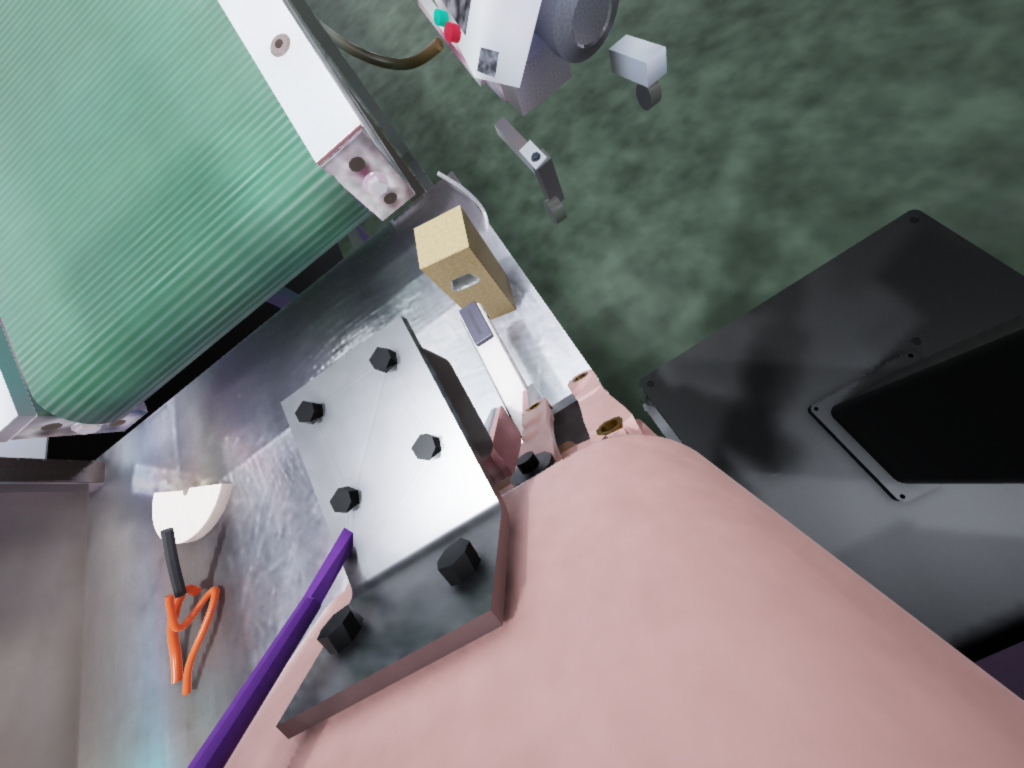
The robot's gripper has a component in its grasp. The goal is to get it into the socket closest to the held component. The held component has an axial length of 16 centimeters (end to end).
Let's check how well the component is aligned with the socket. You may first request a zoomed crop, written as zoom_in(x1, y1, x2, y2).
zoom_in(360, 240, 520, 400)
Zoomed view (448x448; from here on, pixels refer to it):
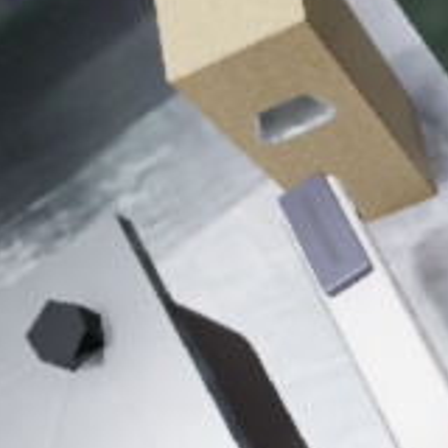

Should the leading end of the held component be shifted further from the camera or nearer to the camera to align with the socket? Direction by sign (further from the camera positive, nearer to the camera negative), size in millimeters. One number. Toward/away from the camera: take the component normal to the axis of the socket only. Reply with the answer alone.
3.0

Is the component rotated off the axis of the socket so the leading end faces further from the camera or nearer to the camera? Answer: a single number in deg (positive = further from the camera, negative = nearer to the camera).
4

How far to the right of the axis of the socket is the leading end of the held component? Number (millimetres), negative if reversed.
-0.3

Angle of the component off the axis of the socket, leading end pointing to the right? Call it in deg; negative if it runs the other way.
-13

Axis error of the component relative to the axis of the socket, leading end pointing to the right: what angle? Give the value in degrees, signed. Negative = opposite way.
-13

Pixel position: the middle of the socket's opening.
(290, 118)

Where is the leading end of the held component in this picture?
(304, 192)

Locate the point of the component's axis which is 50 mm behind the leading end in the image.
(397, 370)

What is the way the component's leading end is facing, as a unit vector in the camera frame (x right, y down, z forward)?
[-0.43, -0.82, 0.38]

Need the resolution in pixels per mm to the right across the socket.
4.2

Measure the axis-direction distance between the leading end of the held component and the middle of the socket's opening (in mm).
22.9 mm

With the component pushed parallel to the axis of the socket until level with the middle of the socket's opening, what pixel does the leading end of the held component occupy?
(287, 110)

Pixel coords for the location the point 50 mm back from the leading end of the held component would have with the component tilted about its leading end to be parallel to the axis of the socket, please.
(344, 393)
